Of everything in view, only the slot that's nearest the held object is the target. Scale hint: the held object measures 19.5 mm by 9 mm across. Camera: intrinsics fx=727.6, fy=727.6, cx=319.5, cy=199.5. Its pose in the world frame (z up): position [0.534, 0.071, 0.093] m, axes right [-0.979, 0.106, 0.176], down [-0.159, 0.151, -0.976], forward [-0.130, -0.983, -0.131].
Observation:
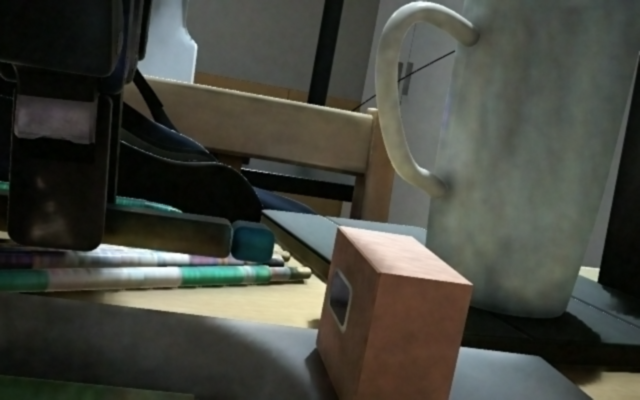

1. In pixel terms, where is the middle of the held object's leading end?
[271, 243]
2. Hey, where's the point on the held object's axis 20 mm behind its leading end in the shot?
[196, 234]
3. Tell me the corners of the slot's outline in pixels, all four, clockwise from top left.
[335, 269], [350, 290], [343, 328], [329, 303]
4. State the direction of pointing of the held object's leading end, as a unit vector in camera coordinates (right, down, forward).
[0.97, 0.14, 0.18]
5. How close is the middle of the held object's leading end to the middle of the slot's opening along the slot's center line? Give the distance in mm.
20.4 mm
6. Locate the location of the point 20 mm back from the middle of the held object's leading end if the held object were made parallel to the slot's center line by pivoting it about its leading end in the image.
[196, 233]
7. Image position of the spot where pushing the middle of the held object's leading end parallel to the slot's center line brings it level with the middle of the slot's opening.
[343, 253]
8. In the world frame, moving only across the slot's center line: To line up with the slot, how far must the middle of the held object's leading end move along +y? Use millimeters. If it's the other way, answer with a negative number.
+4.3
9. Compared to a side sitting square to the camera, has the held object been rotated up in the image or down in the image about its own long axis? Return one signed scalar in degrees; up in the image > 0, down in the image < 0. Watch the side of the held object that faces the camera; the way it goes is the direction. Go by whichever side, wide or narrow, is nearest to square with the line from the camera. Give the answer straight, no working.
-7
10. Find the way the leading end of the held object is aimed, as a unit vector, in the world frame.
[-1.00, -0.05, 0.01]
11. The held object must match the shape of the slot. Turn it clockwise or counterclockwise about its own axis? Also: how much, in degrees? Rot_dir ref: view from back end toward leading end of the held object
6 degrees clockwise
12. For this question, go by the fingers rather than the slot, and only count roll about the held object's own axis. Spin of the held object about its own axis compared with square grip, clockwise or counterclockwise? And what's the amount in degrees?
10 degrees counterclockwise
